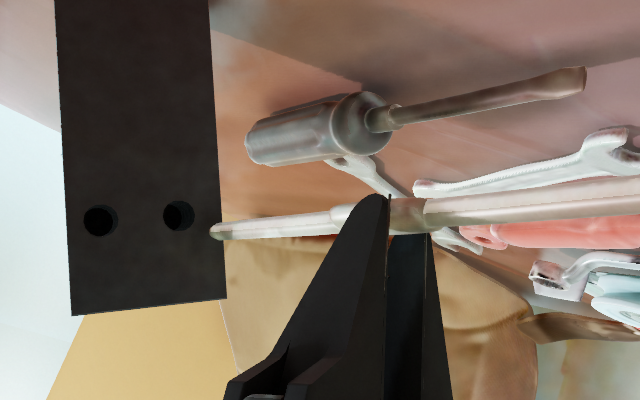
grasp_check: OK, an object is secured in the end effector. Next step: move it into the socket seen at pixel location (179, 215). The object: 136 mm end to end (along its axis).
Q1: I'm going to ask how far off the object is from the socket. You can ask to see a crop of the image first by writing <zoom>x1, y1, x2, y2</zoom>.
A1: <zoom>150, 130, 300, 280</zoom>
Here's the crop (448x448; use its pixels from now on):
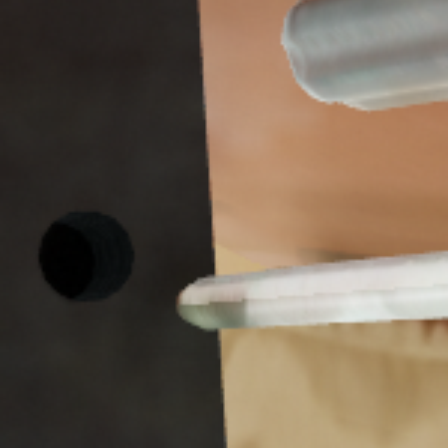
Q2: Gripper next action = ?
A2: Swing the object's rear end 13° to the left, pivoting on its leading end. Shift the object 8.7 mm to the left and 4.2 mm toward the top of the picture. Then slide it straight in.
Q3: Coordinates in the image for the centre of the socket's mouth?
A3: [86, 256]
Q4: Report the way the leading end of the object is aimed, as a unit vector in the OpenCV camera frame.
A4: [-0.58, 0.08, 0.81]
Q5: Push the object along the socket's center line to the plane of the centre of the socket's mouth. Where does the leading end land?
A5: [186, 305]
